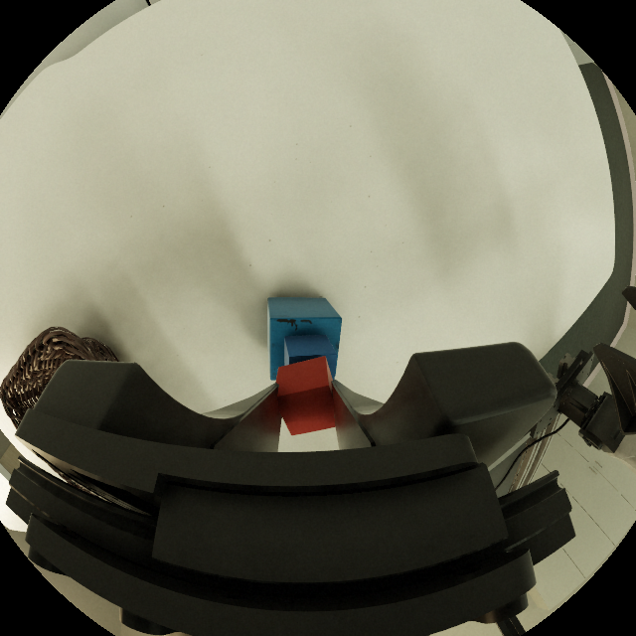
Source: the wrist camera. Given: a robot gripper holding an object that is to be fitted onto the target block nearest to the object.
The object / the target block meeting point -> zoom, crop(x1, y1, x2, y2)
crop(250, 330, 380, 460)
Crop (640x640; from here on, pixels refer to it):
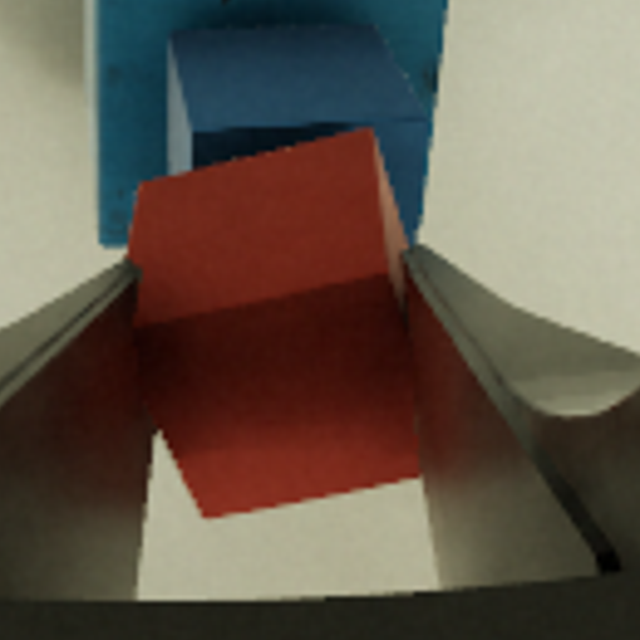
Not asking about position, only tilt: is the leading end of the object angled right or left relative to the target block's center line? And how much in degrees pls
right, 10°
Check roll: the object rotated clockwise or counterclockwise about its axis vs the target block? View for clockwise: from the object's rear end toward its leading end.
counterclockwise
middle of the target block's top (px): (308, 225)
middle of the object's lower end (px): (288, 251)
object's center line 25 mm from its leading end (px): (288, 385)
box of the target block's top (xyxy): [189, 116, 432, 327]
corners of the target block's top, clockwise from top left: (189, 128), (432, 116), (412, 309), (190, 327)
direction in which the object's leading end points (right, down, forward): [-0.03, -0.36, 0.93]
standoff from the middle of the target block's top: 5.0 mm
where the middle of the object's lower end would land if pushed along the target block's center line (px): (281, 229)
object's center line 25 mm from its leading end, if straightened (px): (329, 381)
